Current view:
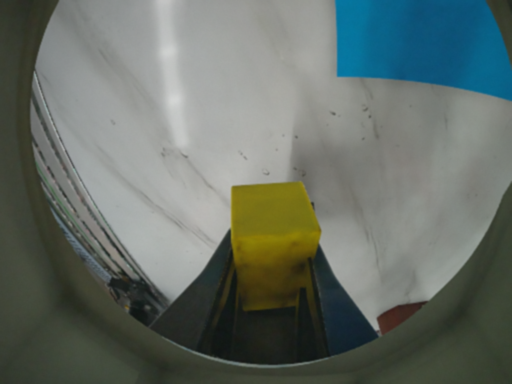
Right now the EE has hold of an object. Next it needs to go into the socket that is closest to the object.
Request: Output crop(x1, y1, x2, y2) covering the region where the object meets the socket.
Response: crop(170, 170, 340, 340)
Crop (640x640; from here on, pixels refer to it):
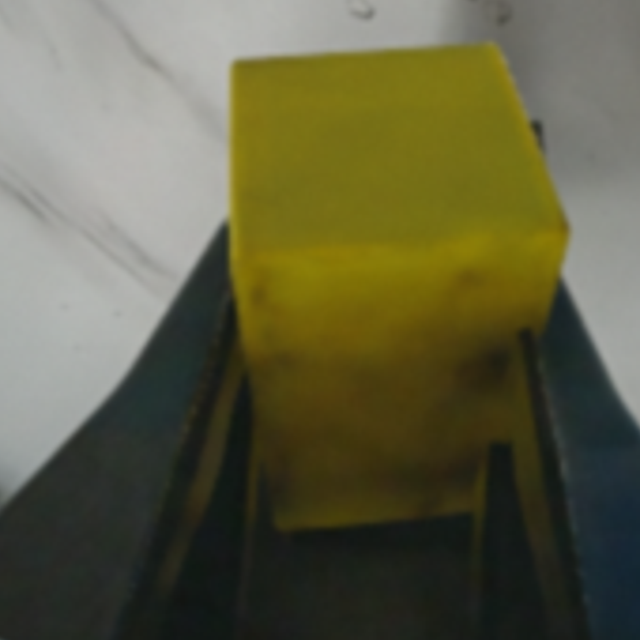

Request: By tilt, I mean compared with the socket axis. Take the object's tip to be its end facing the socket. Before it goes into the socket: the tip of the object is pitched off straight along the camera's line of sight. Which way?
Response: Toward the lens

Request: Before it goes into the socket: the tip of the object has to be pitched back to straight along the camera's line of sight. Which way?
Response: Away from the lens

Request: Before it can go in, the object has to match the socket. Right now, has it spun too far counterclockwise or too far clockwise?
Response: counterclockwise

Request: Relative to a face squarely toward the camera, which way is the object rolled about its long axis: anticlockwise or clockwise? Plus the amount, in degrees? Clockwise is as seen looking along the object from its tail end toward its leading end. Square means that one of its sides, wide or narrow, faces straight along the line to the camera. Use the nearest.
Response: Anticlockwise, 9 deg

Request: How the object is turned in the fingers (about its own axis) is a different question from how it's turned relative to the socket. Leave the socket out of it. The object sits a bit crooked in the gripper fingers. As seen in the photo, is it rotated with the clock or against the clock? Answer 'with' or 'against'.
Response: against

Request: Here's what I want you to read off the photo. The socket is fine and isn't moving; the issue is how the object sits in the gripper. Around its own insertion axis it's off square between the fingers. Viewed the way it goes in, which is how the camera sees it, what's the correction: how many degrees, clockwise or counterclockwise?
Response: 9 degrees clockwise

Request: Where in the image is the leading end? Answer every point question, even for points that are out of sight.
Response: (372, 434)

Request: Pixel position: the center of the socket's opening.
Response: (400, 450)

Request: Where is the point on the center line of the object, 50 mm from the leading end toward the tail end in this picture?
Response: (382, 191)

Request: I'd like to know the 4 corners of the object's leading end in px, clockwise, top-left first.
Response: (264, 360), (456, 344), (492, 510), (273, 533)

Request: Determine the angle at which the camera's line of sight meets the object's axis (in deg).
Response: 29 deg

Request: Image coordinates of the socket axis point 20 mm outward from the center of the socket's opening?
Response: (408, 397)

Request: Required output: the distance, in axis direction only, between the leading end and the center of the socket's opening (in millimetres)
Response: 7 mm

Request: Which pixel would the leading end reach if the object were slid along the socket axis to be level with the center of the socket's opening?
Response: (370, 450)
